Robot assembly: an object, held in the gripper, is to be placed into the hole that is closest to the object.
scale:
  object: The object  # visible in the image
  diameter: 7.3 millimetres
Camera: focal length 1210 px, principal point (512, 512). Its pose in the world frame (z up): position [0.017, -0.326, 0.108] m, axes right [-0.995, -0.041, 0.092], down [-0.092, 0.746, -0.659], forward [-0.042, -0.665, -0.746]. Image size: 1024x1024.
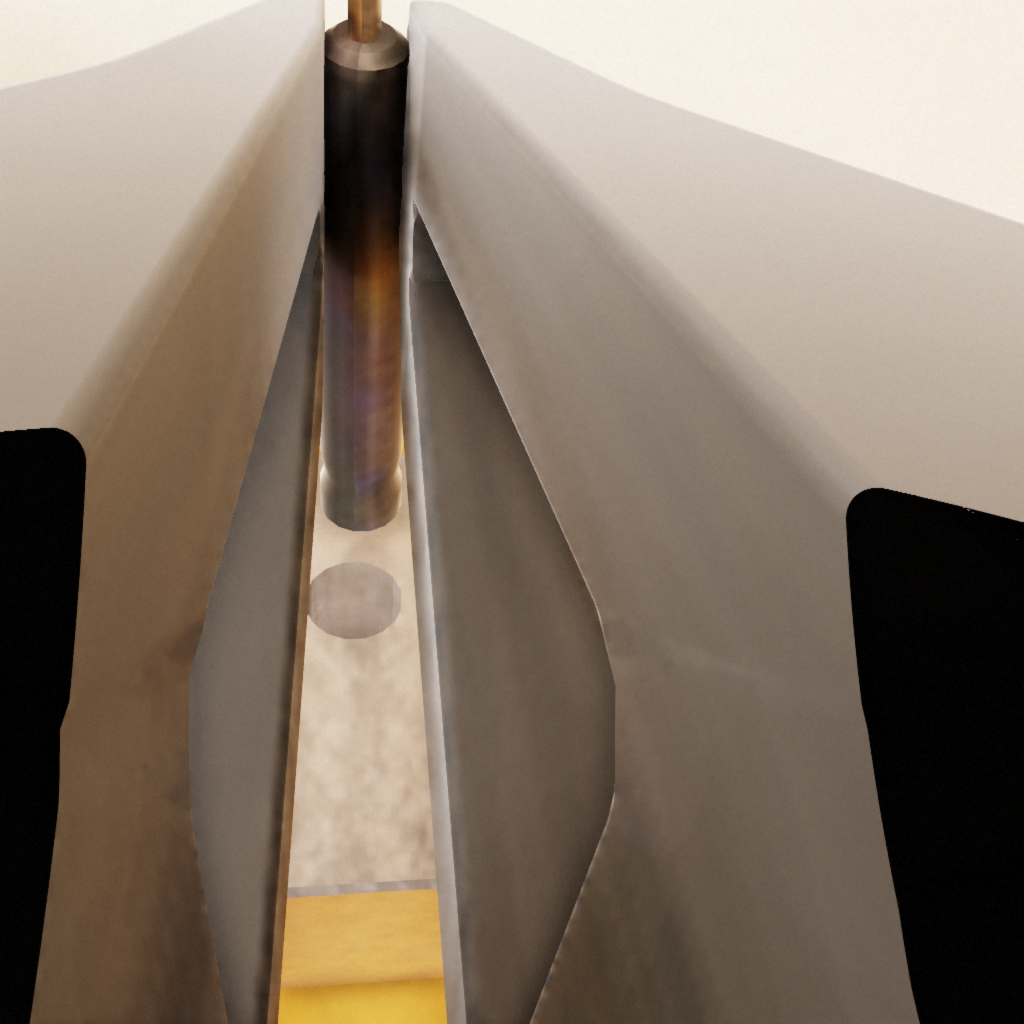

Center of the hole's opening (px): (353, 599)
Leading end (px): (360, 504)
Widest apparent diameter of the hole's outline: 98 px
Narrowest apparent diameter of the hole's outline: 77 px
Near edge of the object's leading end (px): (361, 536)
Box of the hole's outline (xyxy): [305, 562, 402, 638]
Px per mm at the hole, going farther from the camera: 8.8
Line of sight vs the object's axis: 38 degrees
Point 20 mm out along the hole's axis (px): (352, 446)
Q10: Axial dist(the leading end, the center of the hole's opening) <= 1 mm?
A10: No
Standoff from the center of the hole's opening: 5.3 mm
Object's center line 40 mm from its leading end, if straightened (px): (360, 108)
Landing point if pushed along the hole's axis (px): (360, 541)
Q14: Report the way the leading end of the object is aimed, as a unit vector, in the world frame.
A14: [0.01, -0.06, -1.00]
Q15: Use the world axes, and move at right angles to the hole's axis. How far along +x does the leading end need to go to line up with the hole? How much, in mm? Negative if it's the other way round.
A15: -0.2
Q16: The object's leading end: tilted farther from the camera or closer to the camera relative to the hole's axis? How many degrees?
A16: Farther, 3 degrees
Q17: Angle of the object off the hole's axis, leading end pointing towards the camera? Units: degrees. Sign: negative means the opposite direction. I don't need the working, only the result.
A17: -3
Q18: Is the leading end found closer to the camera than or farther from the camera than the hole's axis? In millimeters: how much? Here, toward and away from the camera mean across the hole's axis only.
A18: Farther, 6.9 mm
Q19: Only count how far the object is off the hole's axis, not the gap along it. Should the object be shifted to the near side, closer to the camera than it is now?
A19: Yes
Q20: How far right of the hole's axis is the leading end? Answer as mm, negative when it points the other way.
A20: 0.7
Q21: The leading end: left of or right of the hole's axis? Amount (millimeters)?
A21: Right, 0.7 mm
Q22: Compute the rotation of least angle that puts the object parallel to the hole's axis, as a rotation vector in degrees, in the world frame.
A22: [3, 1, 0]
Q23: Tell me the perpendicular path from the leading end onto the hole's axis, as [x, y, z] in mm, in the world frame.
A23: [-0.2, 6.9, 0.0]
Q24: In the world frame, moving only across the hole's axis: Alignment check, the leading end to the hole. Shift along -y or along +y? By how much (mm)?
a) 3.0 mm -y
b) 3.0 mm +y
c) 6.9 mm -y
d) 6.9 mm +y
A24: d
